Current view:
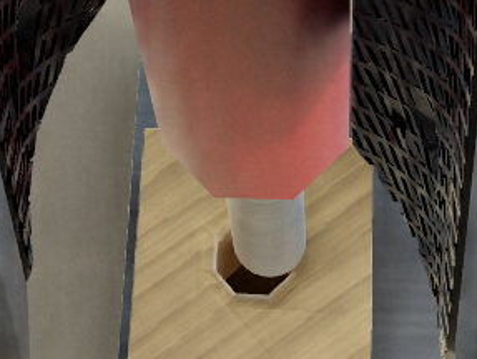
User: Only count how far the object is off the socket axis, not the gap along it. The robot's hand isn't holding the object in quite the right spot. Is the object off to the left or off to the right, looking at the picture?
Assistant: It's off to the right.

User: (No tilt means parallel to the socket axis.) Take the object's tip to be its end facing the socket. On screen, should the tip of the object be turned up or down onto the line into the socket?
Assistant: up

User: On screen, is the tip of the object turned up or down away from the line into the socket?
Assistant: down

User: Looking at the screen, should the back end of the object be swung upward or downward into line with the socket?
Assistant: downward

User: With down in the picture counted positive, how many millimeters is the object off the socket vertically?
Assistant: 2.4 mm

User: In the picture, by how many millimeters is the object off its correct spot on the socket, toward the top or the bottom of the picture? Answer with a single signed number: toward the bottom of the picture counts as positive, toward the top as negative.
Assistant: +2.4 mm

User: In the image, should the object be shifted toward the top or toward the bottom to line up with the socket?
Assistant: Toward the top
